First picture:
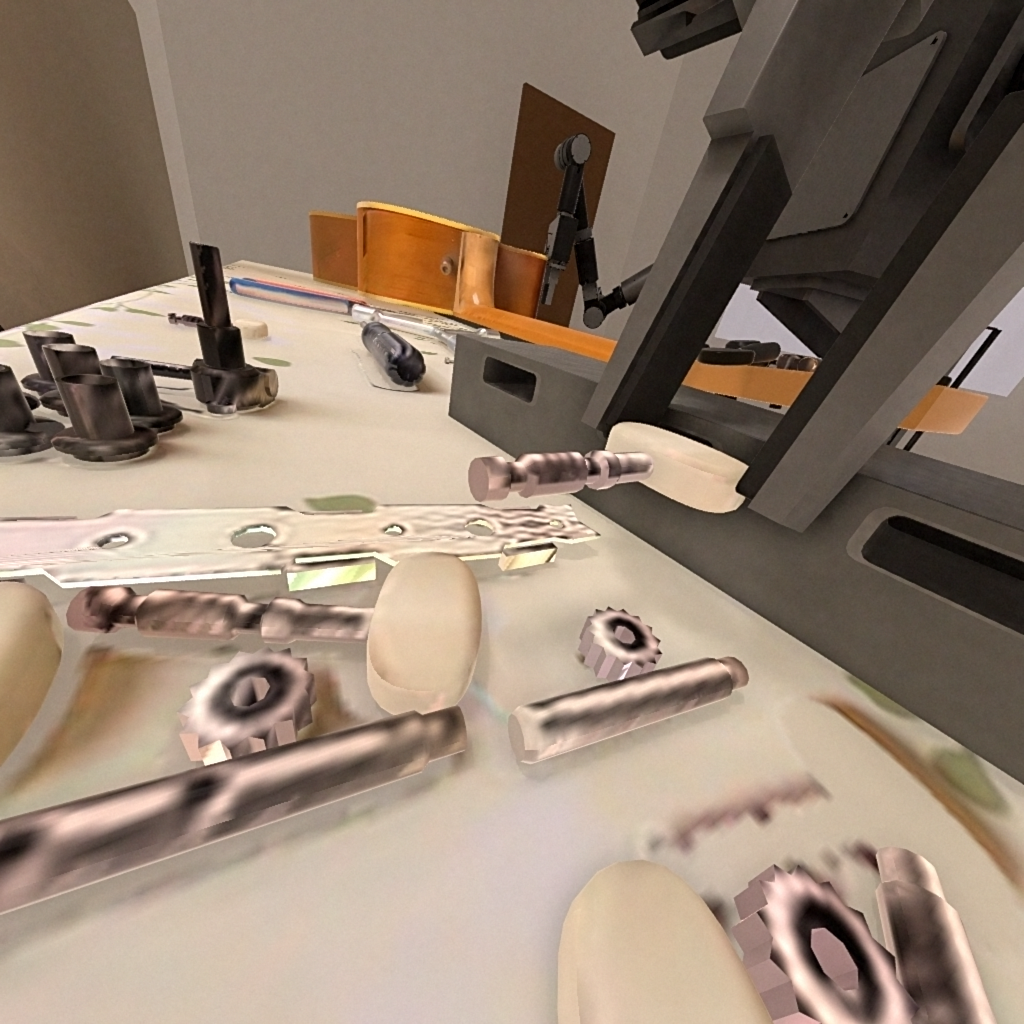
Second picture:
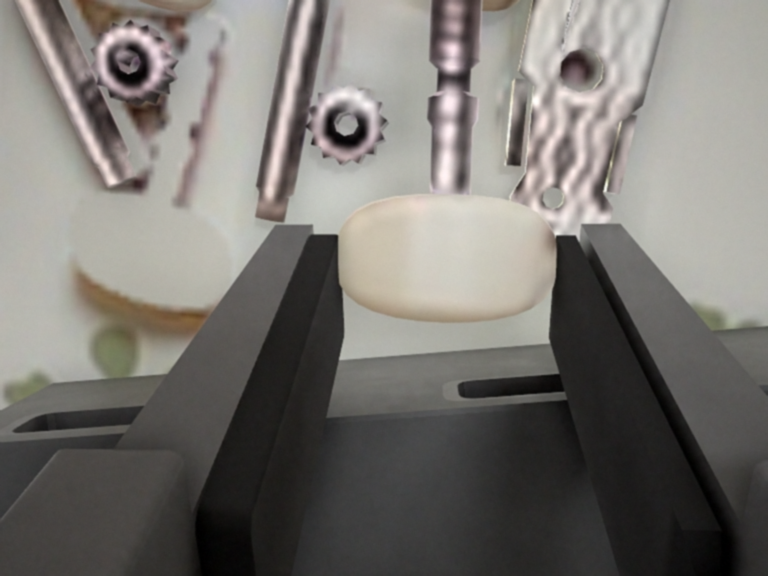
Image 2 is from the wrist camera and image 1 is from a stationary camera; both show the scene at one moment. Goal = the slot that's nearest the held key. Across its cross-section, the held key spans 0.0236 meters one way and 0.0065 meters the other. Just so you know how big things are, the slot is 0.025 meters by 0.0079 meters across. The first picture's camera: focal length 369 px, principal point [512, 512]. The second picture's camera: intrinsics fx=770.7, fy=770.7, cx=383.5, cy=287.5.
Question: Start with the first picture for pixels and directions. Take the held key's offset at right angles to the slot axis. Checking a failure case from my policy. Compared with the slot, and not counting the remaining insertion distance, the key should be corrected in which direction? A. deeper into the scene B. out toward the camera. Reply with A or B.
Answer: A
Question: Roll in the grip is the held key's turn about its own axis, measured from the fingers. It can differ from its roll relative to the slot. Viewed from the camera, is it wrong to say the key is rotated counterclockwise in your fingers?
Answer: No
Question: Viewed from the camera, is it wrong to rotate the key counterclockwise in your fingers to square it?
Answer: Yes
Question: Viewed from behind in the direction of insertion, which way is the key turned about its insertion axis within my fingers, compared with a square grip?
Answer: Anticlockwise
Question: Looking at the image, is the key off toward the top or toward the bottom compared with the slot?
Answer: It's off toward the bottom of the image.
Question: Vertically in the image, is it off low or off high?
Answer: Low
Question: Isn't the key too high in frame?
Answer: No
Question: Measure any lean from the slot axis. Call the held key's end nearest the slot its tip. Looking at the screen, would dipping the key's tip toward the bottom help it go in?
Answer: No
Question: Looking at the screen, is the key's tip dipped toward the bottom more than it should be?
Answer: Yes
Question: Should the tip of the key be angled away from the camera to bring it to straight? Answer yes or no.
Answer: yes
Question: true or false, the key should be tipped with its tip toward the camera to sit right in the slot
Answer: false
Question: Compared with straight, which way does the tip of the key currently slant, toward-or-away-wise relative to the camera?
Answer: Toward the camera
